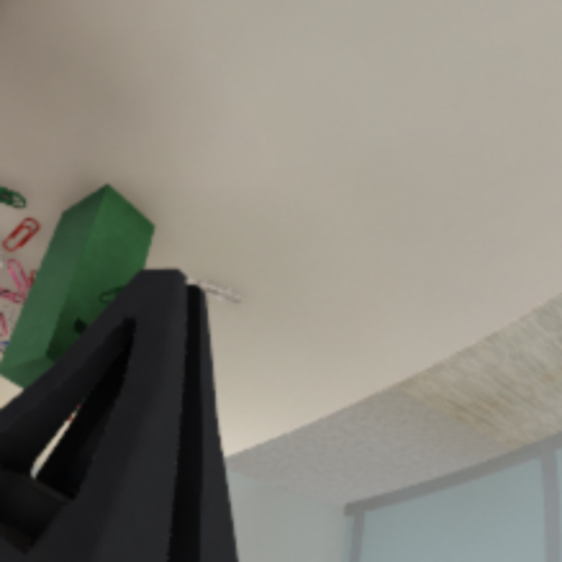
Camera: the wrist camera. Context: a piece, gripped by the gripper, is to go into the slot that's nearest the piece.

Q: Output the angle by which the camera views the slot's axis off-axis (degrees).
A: 42.8°

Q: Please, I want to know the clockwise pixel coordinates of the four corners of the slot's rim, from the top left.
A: (76, 317), (102, 335), (99, 347), (72, 329)

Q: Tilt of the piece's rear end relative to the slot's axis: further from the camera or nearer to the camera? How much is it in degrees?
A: Hard to tell from this view: somewhere between 6.0° nearer and 29.0° further. A closer look or another angle would help.

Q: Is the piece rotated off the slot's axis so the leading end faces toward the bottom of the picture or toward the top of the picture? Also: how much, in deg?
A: Unclear from this view: probably between 14.0° up and 22.0° down. A closer look or another angle would help.

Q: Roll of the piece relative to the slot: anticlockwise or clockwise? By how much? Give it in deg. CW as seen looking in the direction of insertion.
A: Unclear from this view: probably between 4.0° clockwise and 29.0° anticlockwise. A closer look or another angle would help.

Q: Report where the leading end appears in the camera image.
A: (102, 301)

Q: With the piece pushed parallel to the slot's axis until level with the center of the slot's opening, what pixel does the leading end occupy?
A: (78, 311)

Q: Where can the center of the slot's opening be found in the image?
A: (88, 332)

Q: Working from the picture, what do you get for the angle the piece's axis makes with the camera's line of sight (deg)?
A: 48.1°

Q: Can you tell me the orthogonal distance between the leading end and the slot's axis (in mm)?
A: 7 mm
